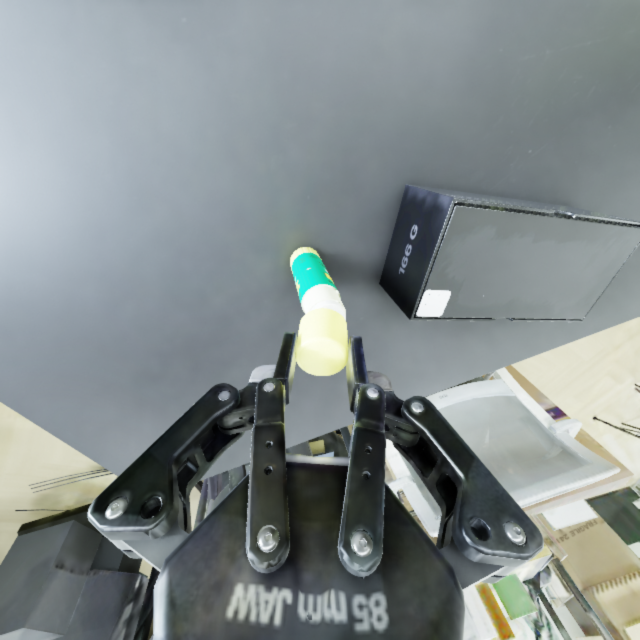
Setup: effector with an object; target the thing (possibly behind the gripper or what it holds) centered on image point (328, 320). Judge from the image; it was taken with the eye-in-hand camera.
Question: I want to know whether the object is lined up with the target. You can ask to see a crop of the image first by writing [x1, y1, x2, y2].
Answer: [270, 270, 370, 370]
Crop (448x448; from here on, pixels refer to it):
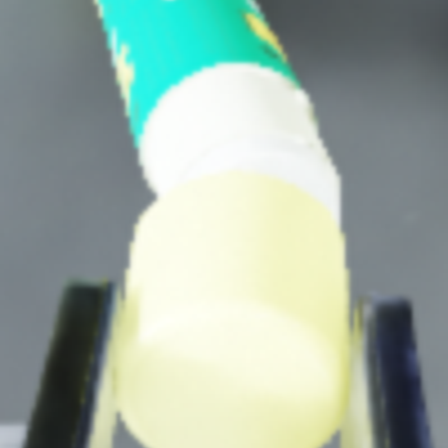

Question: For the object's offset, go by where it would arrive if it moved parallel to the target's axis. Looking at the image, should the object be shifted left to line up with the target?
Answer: No

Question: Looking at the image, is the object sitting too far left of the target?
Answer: Yes

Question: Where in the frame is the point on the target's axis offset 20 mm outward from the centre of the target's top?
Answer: (293, 304)

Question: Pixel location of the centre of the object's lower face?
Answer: (238, 257)

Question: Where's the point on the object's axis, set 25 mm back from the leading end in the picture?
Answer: (232, 376)

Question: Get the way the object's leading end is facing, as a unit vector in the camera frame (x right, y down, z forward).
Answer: [0.04, -0.60, 0.80]

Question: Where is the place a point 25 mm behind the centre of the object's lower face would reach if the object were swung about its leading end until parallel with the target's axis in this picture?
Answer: (276, 364)

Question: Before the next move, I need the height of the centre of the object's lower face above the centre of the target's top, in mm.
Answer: 5 mm

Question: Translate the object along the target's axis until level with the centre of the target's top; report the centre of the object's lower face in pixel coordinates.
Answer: (231, 238)

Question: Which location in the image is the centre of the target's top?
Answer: (262, 225)

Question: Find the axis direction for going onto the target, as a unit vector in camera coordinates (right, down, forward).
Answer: [-0.19, -0.53, 0.83]

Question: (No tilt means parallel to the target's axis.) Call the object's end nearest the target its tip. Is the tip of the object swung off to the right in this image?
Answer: Yes.
